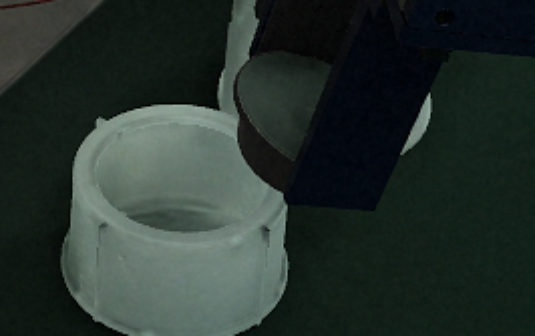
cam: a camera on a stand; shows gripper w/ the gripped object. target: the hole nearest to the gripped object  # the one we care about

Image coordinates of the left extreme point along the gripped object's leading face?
(235, 140)
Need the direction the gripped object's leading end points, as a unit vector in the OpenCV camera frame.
[-0.40, 0.70, 0.59]
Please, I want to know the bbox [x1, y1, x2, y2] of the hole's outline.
[95, 117, 268, 230]
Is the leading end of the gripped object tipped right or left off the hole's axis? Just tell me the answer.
left
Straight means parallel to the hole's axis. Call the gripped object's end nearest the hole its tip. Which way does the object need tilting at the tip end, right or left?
Right
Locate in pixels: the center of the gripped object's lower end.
(288, 161)
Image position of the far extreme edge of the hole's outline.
(188, 117)
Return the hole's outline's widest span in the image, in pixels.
173 px
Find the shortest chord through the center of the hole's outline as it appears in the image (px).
113 px
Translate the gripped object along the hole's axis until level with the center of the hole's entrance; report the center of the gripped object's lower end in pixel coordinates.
(286, 175)
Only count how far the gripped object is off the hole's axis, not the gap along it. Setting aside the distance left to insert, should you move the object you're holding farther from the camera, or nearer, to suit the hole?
Nearer
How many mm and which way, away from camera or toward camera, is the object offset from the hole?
3 mm away from the camera.
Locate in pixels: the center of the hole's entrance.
(181, 172)
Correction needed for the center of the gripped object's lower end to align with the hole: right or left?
left
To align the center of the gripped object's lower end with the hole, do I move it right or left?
left
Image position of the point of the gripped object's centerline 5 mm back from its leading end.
(295, 149)
